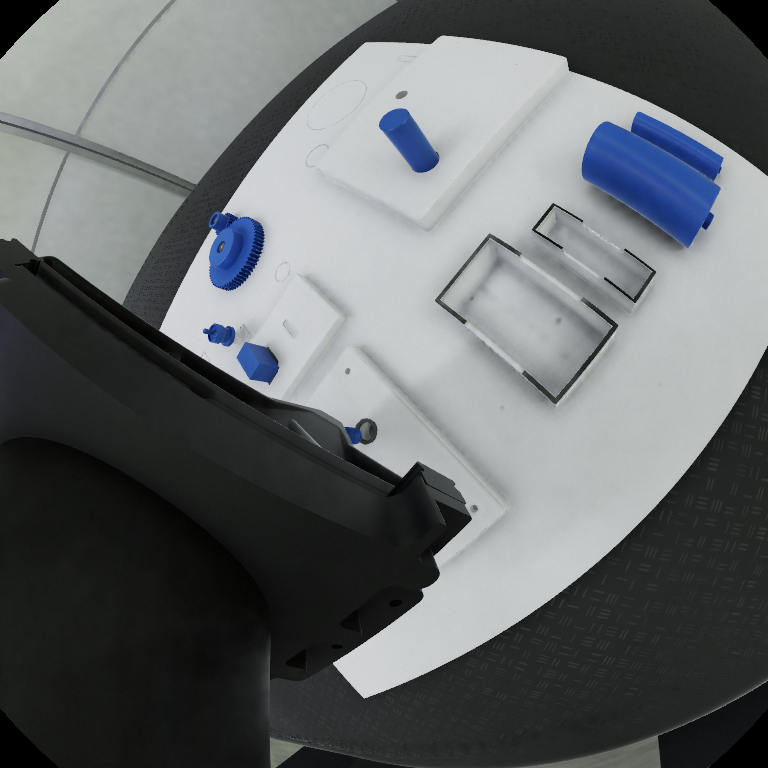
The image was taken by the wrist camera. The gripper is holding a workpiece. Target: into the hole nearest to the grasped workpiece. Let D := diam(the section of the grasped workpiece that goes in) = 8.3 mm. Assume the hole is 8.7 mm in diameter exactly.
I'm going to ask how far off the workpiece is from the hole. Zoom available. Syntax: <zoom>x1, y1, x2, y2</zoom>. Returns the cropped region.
<zoom>290, 390, 390, 490</zoom>
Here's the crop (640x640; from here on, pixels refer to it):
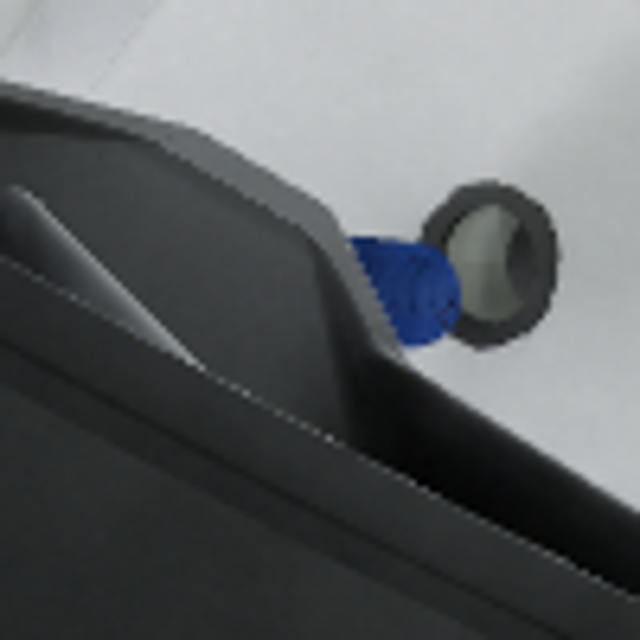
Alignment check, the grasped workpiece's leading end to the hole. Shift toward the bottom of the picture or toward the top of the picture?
Up
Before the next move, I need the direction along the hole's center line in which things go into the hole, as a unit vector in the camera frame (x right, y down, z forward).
[0.49, 0.10, 0.87]
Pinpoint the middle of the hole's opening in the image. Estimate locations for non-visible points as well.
x=486, y=264
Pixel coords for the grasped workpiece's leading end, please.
x=415, y=295
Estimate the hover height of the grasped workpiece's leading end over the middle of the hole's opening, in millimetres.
3
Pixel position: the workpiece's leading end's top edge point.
x=413, y=240
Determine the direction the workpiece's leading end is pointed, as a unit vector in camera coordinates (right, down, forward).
[0.47, 0.15, 0.87]
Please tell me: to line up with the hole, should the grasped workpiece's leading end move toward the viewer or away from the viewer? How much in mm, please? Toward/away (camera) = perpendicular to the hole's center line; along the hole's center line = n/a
4 mm toward
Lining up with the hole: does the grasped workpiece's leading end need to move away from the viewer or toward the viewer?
Toward
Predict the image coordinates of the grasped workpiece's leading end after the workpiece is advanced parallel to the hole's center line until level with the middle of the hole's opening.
x=438, y=294
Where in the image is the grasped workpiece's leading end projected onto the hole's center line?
x=463, y=265
